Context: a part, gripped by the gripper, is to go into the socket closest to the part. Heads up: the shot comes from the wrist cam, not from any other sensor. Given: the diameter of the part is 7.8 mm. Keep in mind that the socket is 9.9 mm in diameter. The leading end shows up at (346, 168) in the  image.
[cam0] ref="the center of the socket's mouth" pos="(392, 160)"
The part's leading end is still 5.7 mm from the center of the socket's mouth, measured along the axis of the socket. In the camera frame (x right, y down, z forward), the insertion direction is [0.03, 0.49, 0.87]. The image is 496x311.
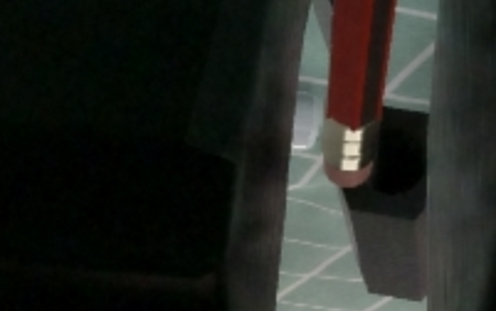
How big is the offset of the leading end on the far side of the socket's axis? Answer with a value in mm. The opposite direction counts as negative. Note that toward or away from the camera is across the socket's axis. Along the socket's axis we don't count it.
-1.9
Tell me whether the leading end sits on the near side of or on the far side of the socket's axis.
Near side
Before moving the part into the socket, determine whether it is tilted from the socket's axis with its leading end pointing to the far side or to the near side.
Near side
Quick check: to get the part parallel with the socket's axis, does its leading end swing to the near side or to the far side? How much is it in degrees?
8° to the far side
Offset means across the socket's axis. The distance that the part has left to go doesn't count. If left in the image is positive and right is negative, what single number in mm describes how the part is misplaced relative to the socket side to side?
+6.5 mm
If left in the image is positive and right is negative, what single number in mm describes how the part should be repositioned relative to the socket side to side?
-6.5 mm
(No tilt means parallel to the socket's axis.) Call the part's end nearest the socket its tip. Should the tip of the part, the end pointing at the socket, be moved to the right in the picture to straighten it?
Yes
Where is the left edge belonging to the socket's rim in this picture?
(357, 166)
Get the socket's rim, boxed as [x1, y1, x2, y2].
[357, 127, 426, 194]
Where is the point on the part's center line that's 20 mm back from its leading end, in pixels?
(354, 93)
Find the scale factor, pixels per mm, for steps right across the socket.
6.9
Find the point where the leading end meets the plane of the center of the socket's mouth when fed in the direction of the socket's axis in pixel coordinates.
(349, 181)
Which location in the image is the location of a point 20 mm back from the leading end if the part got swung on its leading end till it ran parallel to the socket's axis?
(335, 117)
